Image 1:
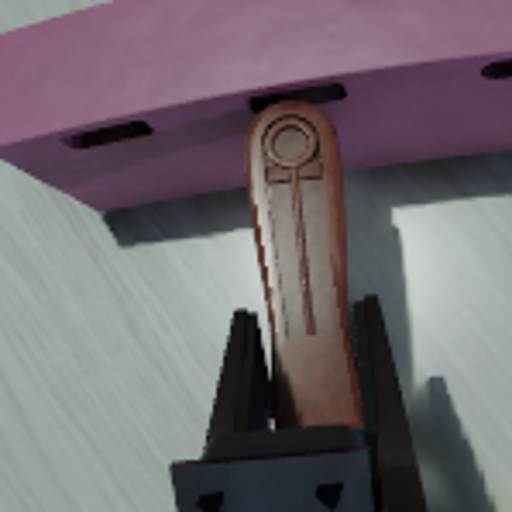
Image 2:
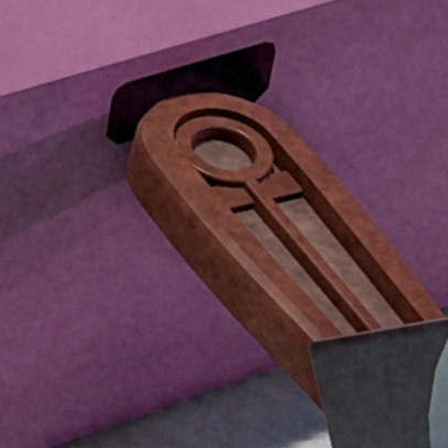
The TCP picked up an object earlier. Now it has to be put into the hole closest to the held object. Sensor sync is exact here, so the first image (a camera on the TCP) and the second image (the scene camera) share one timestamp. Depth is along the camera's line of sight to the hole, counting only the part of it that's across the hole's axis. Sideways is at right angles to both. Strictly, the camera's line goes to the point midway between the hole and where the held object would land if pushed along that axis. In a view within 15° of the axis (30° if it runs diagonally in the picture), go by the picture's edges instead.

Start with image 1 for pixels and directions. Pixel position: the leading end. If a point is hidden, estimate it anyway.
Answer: (287, 104)
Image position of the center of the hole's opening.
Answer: (295, 98)
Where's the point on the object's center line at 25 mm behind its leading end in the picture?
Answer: (295, 181)
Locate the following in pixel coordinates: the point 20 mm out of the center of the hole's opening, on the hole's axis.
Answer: (301, 160)
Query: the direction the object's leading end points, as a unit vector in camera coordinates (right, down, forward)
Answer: [-0.09, -0.99, 0.10]
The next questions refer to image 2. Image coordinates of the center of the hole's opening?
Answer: (191, 93)
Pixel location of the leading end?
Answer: (172, 113)
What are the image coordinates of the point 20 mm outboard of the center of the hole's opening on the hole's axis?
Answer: (257, 171)
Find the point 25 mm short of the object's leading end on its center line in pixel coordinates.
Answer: (255, 212)
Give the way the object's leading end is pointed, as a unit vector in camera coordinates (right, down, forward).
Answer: [-0.52, -0.59, 0.61]
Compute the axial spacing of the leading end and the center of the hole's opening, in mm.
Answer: 0.2
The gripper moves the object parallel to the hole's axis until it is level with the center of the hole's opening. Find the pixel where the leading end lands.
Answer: (171, 112)
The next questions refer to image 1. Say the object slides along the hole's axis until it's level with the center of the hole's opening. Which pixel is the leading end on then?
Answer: (287, 104)
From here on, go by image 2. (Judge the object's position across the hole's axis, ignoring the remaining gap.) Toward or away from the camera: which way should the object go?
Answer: Toward the camera
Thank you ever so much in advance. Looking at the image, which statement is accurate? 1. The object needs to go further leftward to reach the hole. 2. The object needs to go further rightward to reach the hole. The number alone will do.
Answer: 2
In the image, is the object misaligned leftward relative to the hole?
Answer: Yes
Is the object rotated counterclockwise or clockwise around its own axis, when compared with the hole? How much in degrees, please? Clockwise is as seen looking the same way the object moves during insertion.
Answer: 6.8° clockwise
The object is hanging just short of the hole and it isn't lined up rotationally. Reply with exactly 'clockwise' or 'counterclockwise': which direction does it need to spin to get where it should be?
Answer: counterclockwise
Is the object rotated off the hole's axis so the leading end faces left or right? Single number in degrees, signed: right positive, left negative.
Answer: -0.5
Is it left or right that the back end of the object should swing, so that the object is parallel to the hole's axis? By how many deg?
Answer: 0.5° left
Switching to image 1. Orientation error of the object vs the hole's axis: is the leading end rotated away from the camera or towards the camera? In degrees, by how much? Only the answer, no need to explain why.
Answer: 0.3° away
